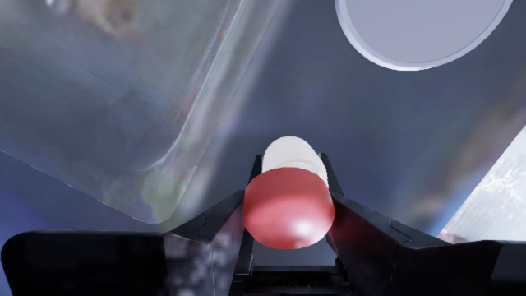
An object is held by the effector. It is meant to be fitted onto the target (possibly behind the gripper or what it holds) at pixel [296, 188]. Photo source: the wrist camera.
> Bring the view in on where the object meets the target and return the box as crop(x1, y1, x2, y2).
crop(180, 110, 330, 260)
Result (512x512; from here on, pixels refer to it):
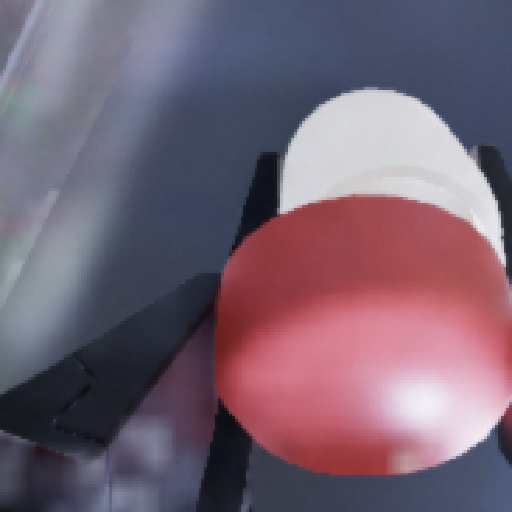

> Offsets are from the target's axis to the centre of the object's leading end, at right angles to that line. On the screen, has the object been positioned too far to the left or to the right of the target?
It has been positioned too far to the left.

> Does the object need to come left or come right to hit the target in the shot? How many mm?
Right, 6.3 mm

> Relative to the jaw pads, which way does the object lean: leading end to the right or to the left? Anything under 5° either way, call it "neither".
neither

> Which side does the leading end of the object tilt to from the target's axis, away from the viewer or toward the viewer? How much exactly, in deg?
25° toward

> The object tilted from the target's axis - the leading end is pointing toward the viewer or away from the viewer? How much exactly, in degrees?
25° toward

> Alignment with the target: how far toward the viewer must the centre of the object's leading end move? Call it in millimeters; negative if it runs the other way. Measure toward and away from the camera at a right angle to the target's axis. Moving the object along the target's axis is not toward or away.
0.0
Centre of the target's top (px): (396, 269)
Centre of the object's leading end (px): (361, 302)
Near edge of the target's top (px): (377, 165)
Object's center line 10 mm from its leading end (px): (366, 360)
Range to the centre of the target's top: 11.9 cm
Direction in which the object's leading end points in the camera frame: [0.01, -0.59, 0.80]
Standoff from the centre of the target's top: 9.7 mm
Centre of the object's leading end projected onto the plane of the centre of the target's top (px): (357, 276)
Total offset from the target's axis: 6.3 mm
